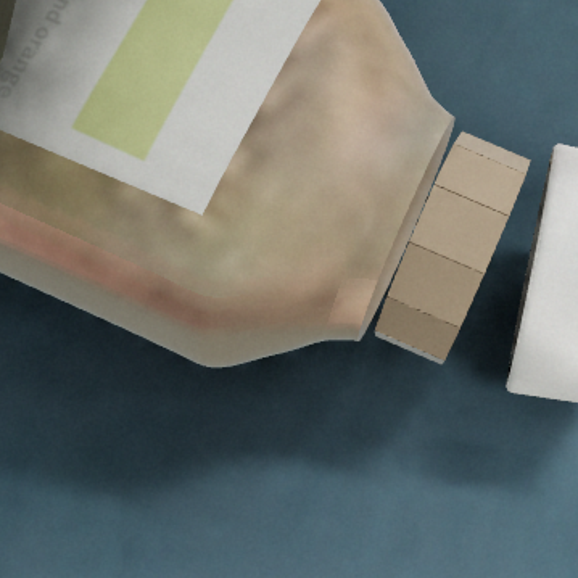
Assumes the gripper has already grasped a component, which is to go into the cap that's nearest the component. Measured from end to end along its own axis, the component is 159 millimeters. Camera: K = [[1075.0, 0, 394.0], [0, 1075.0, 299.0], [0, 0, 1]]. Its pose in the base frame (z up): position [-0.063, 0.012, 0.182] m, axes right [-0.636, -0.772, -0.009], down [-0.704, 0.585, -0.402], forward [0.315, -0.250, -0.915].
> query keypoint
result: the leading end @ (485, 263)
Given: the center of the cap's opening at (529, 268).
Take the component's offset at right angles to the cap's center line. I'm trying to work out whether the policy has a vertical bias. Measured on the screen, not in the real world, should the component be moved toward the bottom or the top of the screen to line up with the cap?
Top

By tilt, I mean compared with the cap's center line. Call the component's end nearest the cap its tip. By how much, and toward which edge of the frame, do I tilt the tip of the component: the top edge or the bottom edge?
12.4° toward the top edge

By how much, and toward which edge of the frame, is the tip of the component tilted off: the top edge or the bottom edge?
12.4° toward the bottom edge

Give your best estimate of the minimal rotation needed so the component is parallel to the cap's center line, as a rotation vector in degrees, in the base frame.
[-5, 6, 10]

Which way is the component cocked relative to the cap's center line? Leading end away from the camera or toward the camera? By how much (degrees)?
Away, 2.4 degrees

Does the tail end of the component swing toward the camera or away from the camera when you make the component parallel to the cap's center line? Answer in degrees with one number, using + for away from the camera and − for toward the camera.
+2.4

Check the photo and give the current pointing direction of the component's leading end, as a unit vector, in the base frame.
[-0.88, -0.47, -0.13]
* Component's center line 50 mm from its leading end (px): (202, 142)
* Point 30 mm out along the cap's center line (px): (353, 234)
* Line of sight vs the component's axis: 88.6 degrees
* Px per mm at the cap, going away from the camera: 0.1
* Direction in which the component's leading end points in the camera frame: [0.92, 0.40, -0.04]
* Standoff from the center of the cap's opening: 7.1 mm
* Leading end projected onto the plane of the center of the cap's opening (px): (529, 272)
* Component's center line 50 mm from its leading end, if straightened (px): (187, 206)
